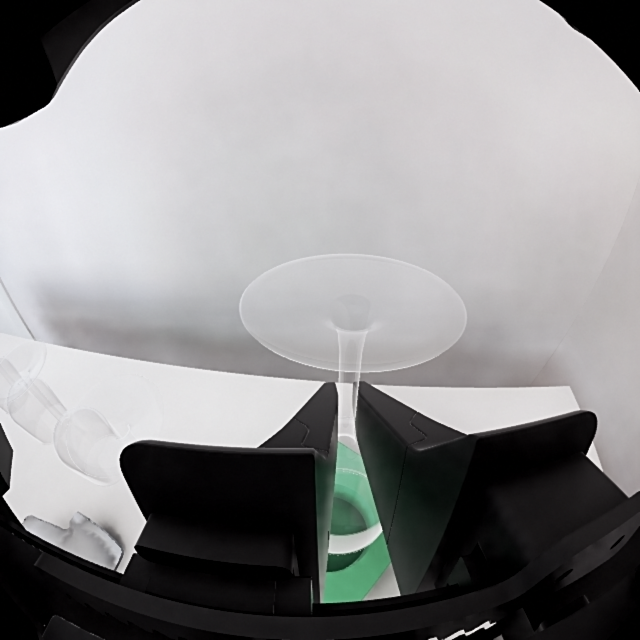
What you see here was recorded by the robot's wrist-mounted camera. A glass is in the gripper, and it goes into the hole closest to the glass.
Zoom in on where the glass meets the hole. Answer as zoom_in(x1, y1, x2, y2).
zoom_in(160, 250, 550, 640)
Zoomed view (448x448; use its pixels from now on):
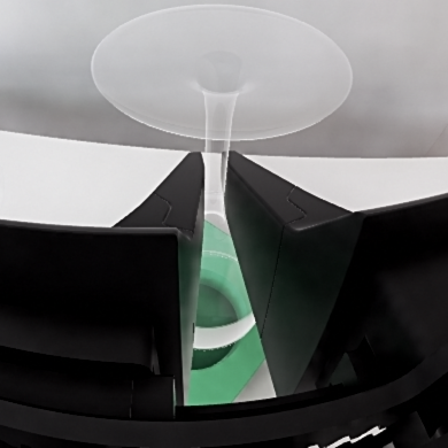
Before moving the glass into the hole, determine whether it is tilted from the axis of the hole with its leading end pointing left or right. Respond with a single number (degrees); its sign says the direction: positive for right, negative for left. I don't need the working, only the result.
1
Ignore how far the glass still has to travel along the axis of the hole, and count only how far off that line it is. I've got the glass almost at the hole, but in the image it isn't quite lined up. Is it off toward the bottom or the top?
top
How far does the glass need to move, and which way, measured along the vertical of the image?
6 mm toward the bottom
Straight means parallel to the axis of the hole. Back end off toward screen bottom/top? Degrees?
Toward screen top, 9°
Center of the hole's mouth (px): (191, 317)
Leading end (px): (204, 299)
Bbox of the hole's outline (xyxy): [135, 267, 247, 369]
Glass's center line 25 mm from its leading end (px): (206, 278)
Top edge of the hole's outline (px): (190, 267)
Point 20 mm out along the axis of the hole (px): (192, 311)
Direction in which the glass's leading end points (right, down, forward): [0.00, 0.84, 0.54]
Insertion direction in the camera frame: [0.00, 0.74, 0.67]
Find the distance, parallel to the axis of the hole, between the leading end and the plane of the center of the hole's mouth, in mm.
Unclear when looking along the axis: roughly 11 to 31 mm. A side view would help.
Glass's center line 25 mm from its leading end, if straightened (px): (207, 286)
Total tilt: 9°
